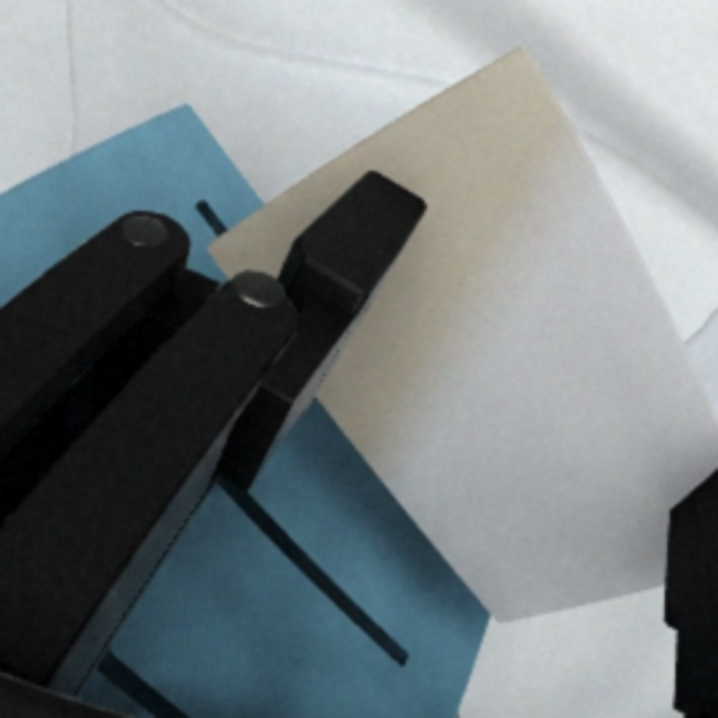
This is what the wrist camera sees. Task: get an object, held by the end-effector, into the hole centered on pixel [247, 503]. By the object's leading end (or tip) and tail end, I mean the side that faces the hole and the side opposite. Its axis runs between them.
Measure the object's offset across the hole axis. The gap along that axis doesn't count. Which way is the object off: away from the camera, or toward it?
away
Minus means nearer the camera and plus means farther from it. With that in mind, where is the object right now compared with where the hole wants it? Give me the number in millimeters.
+11.9 mm
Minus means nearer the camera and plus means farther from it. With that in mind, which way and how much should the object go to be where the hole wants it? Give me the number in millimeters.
-11.9 mm
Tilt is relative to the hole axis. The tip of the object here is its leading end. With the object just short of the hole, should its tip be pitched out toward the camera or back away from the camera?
Back away from the camera
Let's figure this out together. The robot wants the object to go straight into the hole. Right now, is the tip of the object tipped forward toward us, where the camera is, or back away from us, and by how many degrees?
Forward toward us, 6 degrees.
